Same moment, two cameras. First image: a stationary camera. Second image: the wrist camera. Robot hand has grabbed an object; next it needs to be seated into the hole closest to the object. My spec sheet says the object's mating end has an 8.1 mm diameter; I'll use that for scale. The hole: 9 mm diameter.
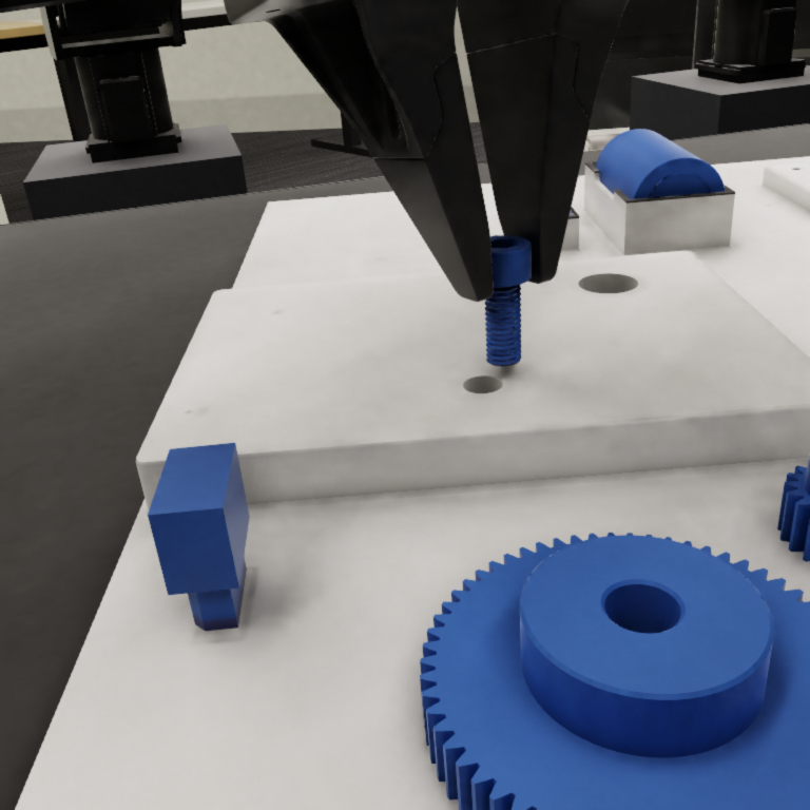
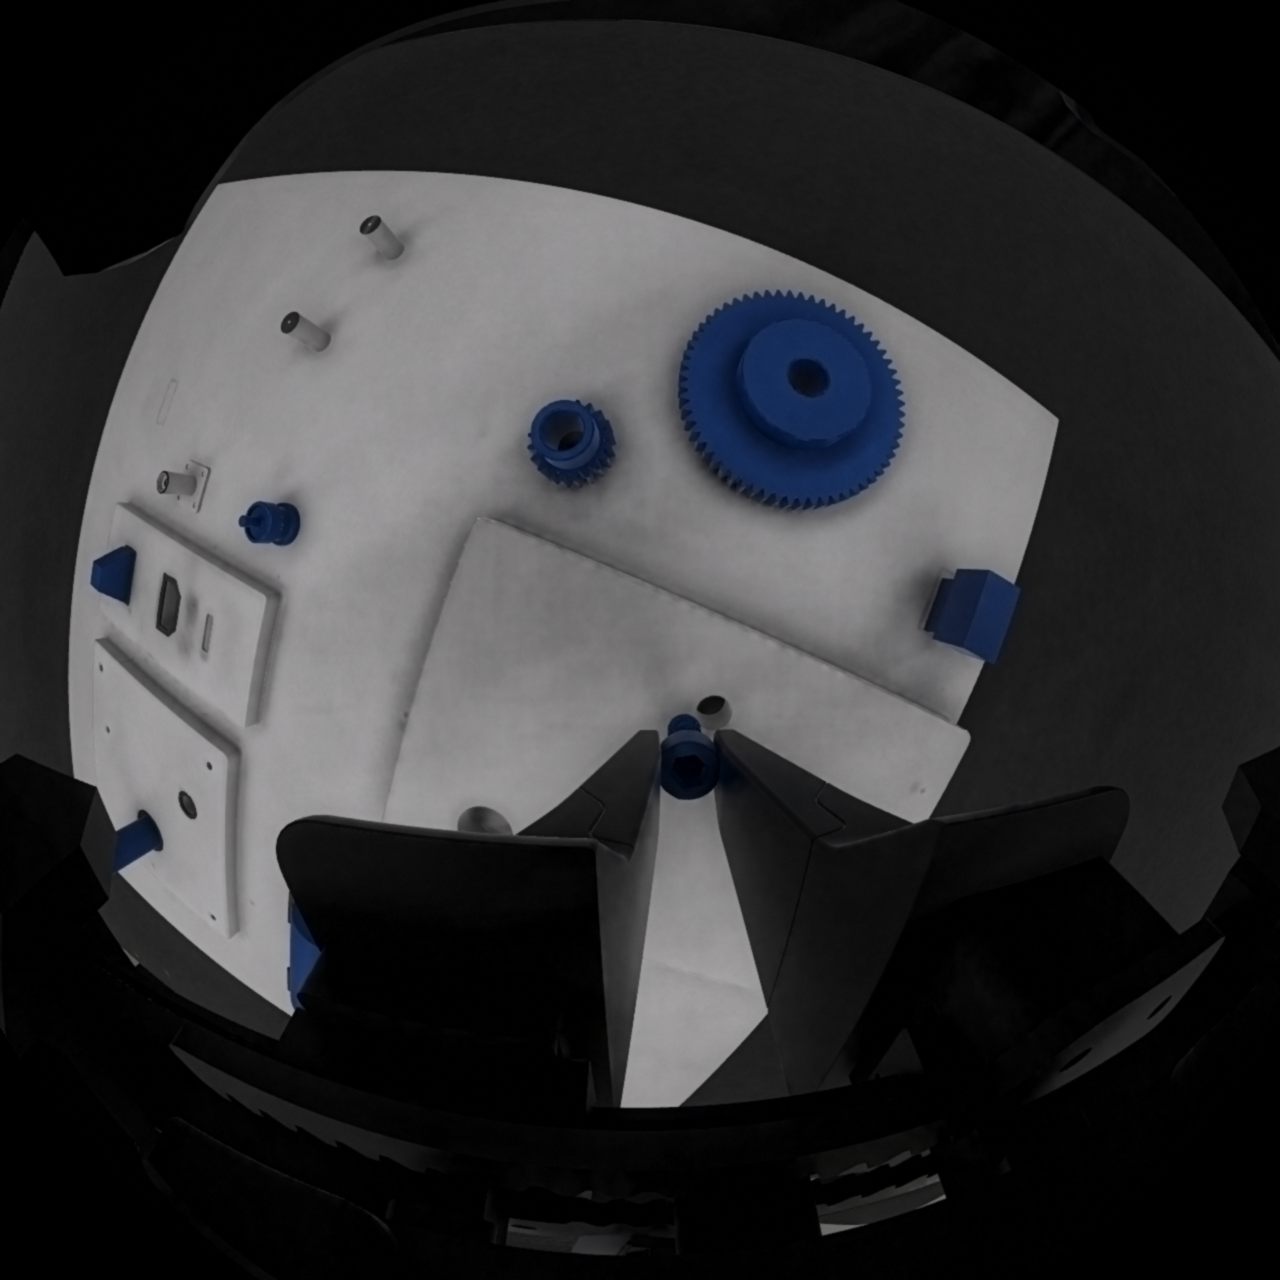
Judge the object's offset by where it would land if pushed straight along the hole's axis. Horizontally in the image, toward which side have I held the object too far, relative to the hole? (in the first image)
The right.
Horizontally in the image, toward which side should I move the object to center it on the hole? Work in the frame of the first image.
The left.
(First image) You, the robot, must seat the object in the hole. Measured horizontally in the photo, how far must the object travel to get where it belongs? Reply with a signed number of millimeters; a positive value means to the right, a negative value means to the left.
-5.0 mm
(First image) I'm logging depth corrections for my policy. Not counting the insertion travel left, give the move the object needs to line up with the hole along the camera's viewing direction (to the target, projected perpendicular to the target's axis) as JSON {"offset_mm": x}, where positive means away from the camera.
{"offset_mm": -6.7}
